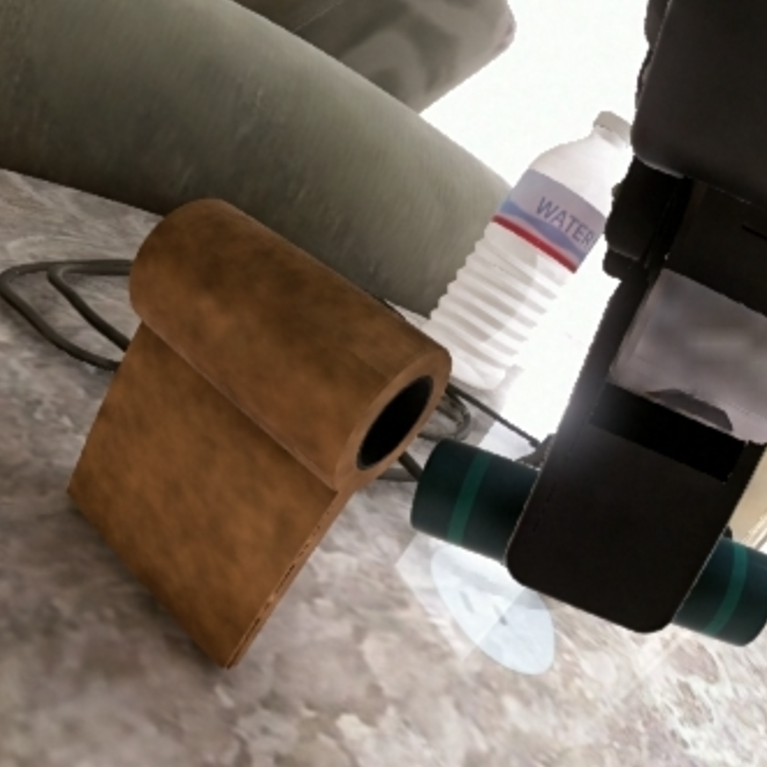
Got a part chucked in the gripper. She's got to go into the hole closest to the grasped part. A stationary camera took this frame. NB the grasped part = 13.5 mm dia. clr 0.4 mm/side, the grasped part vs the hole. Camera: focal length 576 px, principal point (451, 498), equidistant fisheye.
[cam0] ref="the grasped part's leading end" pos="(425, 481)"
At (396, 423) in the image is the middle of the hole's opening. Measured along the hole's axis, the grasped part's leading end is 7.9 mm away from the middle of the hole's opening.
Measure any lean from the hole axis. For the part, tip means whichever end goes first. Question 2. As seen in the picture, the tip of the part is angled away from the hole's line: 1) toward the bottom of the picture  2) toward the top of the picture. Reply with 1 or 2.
1
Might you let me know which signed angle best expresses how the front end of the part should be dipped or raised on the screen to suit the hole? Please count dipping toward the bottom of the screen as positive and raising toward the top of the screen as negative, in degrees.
-18.5°
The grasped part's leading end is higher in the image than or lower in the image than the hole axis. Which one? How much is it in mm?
lower, 4 mm
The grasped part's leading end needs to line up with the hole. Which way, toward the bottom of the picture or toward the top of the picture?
up
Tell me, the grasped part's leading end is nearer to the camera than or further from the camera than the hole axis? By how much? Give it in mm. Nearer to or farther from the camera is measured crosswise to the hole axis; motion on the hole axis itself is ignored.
further, 2 mm
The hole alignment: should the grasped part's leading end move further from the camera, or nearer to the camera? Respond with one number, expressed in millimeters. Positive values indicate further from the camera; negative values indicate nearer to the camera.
-2
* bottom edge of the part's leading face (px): (408, 528)
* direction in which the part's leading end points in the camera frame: [-0.93, -0.34, 0.14]
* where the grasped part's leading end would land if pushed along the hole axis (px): (382, 447)
